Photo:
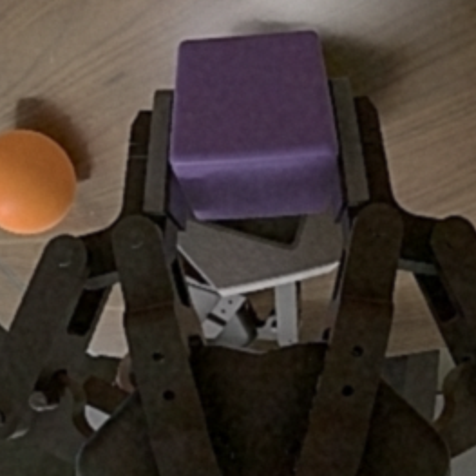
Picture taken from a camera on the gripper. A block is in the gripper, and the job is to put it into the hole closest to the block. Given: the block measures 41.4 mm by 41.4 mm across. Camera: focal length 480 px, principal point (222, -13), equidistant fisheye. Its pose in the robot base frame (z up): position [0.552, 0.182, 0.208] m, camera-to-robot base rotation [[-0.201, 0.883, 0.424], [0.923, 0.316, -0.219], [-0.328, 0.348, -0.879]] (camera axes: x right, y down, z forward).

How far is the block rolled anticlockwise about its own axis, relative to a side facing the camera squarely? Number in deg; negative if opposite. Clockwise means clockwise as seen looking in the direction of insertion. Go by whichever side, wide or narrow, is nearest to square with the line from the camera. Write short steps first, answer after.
Across its leading end, its midline runs from (197, 164) to (320, 156)
Square to the camera, that would run from (197, 168) to (320, 153)
So it's rolled about 4° clockwise
Answer: -4
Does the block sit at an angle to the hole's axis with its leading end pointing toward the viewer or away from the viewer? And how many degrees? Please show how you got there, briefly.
Leading end at (259, 161)
30 mm back along its center line: (253, 112)
If it were straight, that would be at (257, 124)
The difference has a component of 12.5 px away from the viewer
At about 3.24 px/mm, that's 12.5 / 3.24 = 3.9 mm
Its tail end leans asin(3.9 / 30) = 7° that way, so its leading end points toward the viewer
Answer: toward, 7 deg
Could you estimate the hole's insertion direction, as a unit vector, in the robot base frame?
[0.88, 0.11, -0.46]
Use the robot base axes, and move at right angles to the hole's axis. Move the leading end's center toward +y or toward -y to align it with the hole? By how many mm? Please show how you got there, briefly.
Move to the right ≈ -1.7 mm, along [-0.28, 0.91, -0.31]
Move away from the viewer ≈ 2.6 mm, along [-0.38, -0.40, -0.83]
y: -1.7 × 0.91 + 2.6 × -0.4 = -2.6 mm
Answer: -y, 2.6 mm
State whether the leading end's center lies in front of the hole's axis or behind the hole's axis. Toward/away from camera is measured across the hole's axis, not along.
in front
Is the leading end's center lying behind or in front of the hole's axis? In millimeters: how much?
in front, 2.6 mm
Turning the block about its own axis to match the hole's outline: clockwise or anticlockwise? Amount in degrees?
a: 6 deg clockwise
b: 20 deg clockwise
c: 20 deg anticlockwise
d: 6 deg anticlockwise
b
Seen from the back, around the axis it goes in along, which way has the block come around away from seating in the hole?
Counterclockwise
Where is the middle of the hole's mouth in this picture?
(255, 181)
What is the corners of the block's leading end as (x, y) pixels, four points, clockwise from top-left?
(199, 114), (313, 106), (327, 212), (195, 221)
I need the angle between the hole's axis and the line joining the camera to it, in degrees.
18 deg
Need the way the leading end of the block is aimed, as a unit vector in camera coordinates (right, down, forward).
[0.12, 0.74, 0.66]
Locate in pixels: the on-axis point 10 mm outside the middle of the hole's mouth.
(254, 173)
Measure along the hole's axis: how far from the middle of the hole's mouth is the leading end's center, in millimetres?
30.0 mm
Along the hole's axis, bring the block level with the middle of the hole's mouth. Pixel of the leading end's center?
(260, 187)
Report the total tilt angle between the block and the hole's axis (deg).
8 deg
